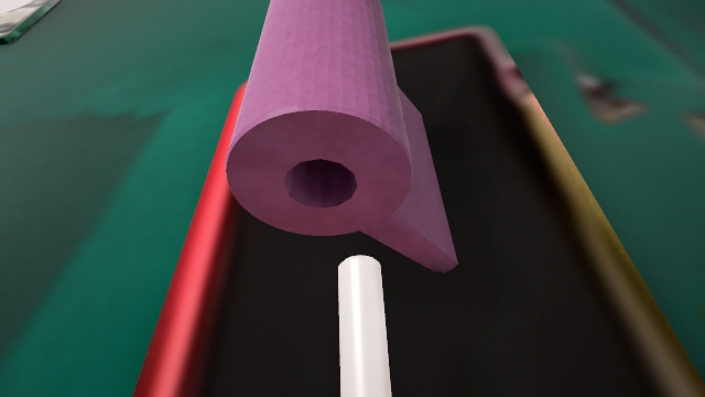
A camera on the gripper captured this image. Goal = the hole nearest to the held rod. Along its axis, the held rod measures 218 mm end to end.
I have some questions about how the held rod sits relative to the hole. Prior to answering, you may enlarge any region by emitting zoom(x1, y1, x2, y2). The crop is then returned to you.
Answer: zoom(180, 67, 510, 397)
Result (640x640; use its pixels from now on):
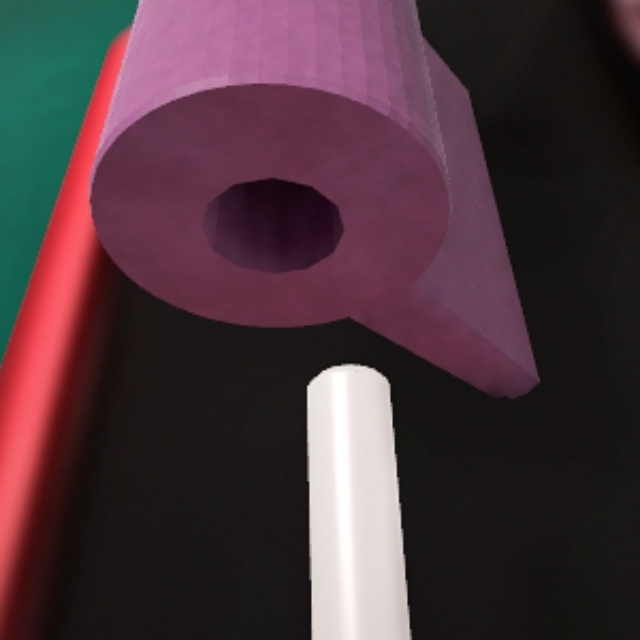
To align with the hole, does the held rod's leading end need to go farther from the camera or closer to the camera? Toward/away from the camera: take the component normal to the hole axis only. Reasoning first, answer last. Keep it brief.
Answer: Leading end at (347, 375), hole at (273, 229)
Gap along the axis ≈ 8.6 mm
Pushed straight in, it lands at (342, 258)
Its miss has a component of 29.8 px farther from the camera
Scale that way ≈ 10.23 px/mm
Offset = 29.8 / 10.23 = 2.9 mm
Answer: closer
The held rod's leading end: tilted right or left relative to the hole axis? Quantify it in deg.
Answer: 1° left
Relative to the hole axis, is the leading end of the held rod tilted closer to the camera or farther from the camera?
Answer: closer
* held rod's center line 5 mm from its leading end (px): (352, 464)
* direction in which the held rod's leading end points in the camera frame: [-0.04, -0.86, 0.50]
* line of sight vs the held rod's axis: 70°
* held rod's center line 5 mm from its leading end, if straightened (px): (351, 459)
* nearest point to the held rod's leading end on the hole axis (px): (269, 349)
